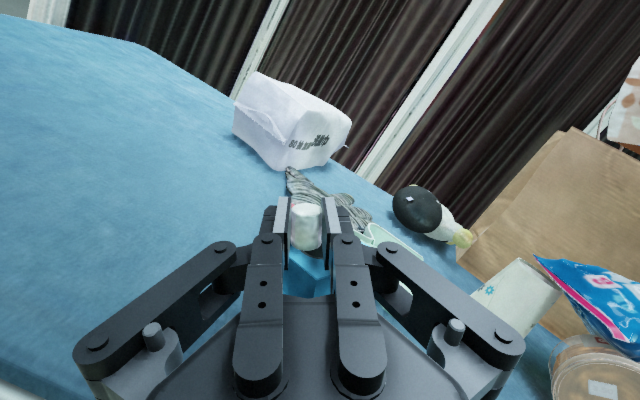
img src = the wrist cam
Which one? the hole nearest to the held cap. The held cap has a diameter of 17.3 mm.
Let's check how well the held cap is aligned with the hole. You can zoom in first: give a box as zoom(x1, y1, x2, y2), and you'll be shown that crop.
zoom(250, 190, 360, 300)
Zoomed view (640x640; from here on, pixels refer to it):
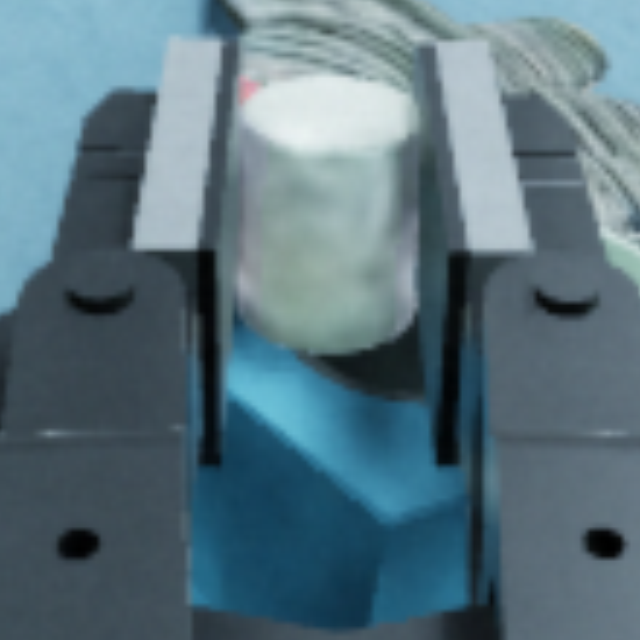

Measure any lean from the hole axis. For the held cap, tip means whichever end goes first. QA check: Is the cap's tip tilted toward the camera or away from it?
The tip is tilted 5.6° away from the camera.

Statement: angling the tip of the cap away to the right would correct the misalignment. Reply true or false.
false

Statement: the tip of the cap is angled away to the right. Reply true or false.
true

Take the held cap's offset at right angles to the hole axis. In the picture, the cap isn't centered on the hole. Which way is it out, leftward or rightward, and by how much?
Leftward, 7.5 mm

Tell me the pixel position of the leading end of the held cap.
[326, 311]

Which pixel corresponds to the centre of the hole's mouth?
[397, 348]

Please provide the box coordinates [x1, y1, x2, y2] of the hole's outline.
[306, 307, 487, 393]

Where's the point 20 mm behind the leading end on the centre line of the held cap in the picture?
[331, 123]

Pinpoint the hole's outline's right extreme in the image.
[488, 366]

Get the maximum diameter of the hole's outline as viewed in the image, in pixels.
184 px

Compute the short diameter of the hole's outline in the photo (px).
79 px

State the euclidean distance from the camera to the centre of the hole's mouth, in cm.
17.6 cm

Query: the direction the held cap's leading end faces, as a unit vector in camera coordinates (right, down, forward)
[-0.04, 0.93, 0.36]

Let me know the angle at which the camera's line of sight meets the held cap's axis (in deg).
60.5 degrees

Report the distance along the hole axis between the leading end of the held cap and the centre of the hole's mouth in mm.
2.8 mm

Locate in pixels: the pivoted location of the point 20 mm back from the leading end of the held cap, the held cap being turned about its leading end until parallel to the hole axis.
[361, 120]

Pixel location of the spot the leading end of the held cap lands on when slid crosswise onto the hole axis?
[402, 322]

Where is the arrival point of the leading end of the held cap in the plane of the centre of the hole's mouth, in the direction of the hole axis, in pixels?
[321, 337]

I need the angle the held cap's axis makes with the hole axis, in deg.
9.5 degrees

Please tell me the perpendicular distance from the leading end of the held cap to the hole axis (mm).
7.5 mm
